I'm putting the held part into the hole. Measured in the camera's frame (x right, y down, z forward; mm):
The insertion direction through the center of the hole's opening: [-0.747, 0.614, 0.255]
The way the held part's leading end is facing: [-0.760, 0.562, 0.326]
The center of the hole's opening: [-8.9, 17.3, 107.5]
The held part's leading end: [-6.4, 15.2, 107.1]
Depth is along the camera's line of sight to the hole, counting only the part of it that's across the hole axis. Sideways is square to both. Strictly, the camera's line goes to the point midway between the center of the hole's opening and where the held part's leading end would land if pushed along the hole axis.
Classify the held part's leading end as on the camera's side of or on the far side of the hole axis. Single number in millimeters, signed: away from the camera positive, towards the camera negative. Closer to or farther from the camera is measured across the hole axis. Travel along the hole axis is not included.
0.4
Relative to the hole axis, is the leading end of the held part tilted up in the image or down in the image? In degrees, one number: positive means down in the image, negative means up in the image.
-3
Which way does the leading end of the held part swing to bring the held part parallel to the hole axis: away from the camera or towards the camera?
towards
